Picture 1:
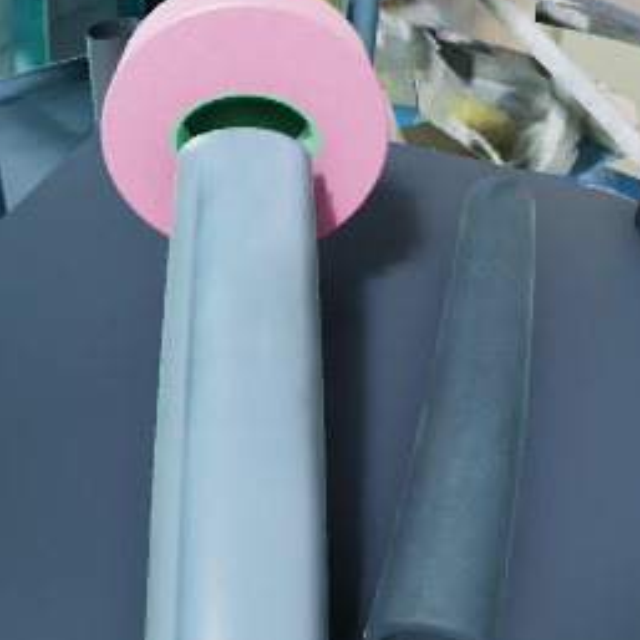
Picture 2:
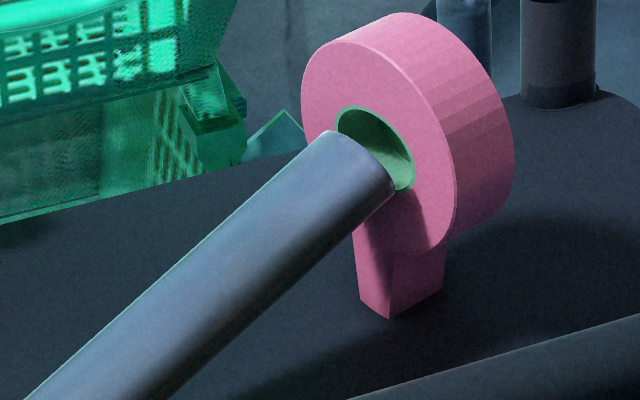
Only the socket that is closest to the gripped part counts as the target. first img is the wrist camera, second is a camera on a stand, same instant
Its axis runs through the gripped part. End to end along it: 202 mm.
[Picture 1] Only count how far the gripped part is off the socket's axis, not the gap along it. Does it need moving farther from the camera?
No.

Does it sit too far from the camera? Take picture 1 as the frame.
Yes.

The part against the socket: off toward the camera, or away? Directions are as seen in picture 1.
away

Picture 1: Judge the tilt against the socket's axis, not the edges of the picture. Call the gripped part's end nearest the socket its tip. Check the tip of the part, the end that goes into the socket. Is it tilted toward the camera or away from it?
Toward the camera

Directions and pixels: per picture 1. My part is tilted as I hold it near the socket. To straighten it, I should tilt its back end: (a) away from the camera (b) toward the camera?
b

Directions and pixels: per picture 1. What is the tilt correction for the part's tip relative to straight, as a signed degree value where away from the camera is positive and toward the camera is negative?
+19°
